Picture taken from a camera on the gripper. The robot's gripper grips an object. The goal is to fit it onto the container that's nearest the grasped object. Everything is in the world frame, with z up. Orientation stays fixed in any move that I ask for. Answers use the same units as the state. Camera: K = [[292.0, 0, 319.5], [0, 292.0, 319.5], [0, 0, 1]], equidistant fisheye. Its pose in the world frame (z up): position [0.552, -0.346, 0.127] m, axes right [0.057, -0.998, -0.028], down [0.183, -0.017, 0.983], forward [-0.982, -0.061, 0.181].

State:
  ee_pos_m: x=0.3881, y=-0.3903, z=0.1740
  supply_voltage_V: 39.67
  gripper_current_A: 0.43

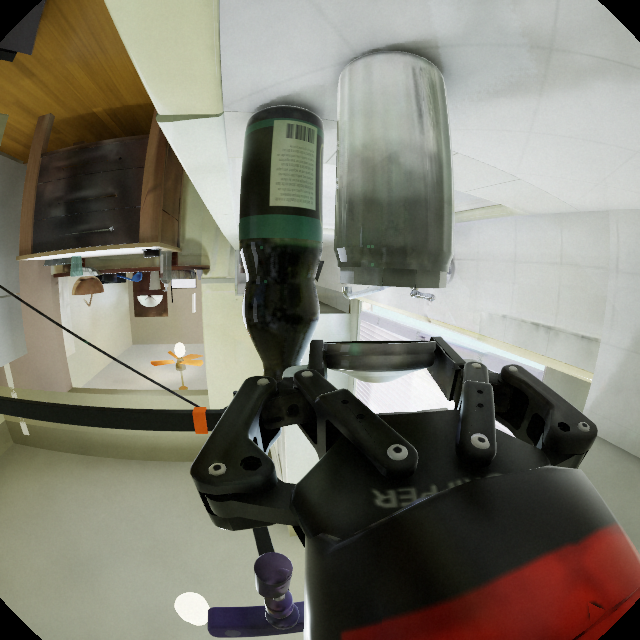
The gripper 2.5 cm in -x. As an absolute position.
x=0.3631, y=-0.3903, z=0.1740
